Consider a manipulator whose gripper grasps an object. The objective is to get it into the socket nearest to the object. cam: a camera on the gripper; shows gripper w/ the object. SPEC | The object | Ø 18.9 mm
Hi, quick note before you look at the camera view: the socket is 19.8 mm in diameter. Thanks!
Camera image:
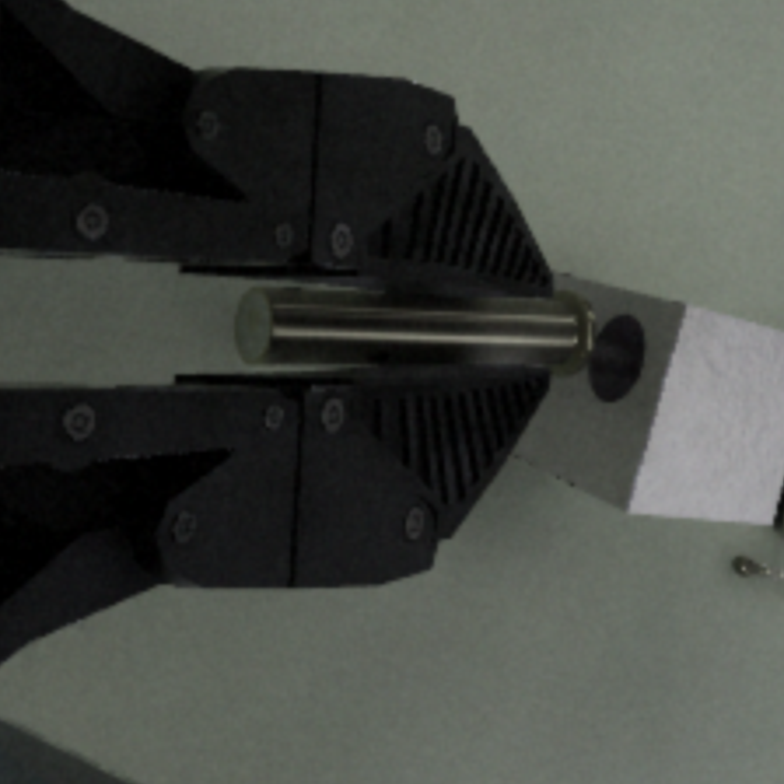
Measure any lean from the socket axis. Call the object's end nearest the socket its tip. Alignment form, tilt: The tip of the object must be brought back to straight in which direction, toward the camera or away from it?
The tip must be brought back 6° toward the camera.
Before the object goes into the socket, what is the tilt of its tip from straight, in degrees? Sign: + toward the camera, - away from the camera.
-6°
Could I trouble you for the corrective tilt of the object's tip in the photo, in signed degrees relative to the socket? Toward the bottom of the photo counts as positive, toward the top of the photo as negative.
+10°
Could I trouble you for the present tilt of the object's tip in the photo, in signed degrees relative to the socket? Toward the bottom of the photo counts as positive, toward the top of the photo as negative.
-10°
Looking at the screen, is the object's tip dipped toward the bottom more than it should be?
No
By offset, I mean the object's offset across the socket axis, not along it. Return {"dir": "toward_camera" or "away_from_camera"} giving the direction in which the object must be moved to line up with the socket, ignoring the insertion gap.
{"dir": "toward_camera"}
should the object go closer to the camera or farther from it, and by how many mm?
closer to the camera, 4 mm
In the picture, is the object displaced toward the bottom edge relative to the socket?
No
